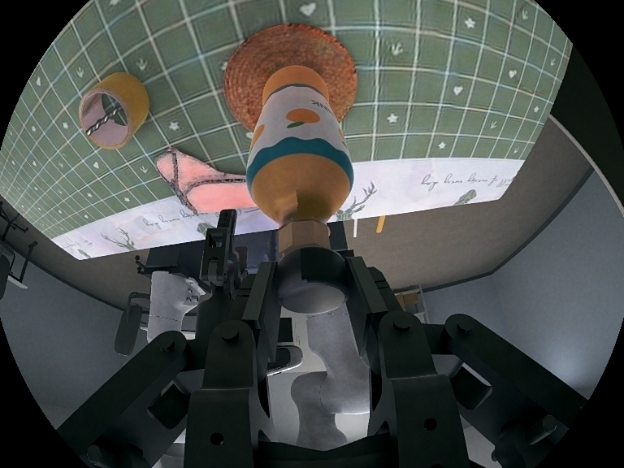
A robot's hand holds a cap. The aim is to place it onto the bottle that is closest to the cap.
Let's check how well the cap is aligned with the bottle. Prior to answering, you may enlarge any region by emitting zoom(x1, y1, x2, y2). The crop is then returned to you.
zoom(260, 220, 370, 330)
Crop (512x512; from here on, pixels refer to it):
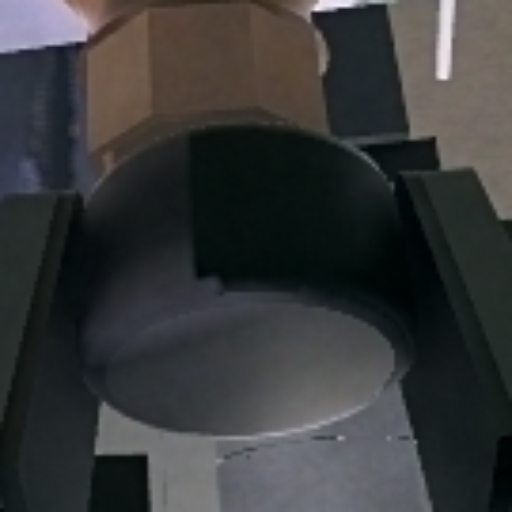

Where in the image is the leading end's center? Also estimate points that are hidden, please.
[238, 213]

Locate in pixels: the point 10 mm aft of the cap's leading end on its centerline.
[245, 302]

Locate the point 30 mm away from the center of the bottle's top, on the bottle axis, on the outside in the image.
[230, 476]

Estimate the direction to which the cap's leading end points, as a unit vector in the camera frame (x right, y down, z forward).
[-0.06, -0.71, 0.70]

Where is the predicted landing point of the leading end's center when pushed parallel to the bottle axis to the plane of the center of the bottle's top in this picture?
[235, 168]

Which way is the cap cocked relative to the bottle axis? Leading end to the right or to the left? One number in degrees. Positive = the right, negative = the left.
1

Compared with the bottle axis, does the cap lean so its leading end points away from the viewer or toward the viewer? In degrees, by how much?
Away, 13°

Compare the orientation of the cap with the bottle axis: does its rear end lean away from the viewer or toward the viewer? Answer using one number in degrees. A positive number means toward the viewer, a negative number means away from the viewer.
13

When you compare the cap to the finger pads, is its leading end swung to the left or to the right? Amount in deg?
Left, 1°
